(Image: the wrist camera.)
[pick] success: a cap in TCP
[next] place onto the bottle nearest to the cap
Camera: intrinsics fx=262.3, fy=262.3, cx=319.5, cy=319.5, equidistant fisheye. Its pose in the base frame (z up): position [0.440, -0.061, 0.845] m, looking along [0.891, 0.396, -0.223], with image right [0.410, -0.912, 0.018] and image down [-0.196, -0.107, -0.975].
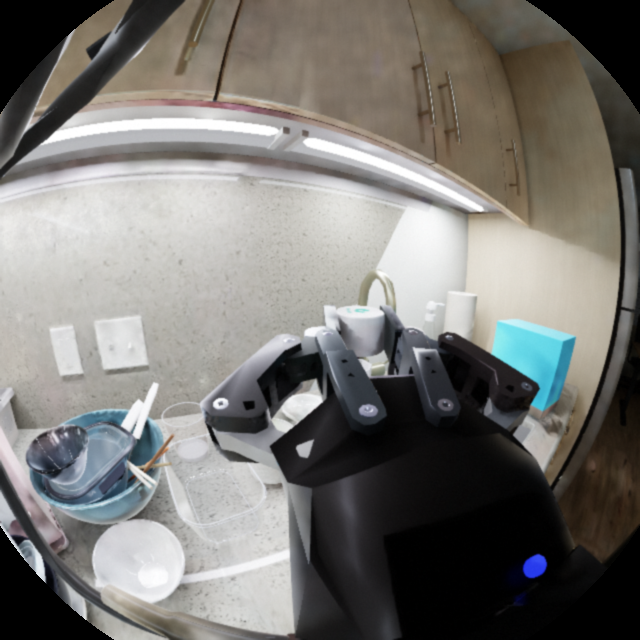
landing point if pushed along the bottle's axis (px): (356, 371)
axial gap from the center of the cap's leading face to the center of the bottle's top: 17 mm
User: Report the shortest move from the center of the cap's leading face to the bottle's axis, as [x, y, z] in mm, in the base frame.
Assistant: [9.9, 5.8, 0.0]
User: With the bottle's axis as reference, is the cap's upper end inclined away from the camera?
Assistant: no
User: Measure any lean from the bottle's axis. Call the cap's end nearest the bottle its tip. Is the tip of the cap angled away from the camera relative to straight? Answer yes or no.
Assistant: yes
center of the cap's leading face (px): (358, 346)
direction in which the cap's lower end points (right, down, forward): [-0.01, 0.96, 0.29]
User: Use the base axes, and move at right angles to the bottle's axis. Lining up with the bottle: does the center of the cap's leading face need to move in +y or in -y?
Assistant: +y
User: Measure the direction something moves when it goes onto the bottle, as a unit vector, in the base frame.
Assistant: [0.00, 0.00, -1.00]
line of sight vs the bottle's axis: 68°
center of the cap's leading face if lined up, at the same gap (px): (354, 341)
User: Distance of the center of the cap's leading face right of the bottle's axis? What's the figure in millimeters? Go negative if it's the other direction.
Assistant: 3
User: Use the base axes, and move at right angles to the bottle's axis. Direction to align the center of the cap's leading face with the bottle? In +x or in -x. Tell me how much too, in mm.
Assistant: +x, 10 mm
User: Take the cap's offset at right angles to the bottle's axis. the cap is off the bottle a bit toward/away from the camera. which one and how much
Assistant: toward, 11 mm
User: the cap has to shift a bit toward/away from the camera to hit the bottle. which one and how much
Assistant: away, 11 mm
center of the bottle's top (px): (352, 364)
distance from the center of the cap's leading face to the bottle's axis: 11 mm
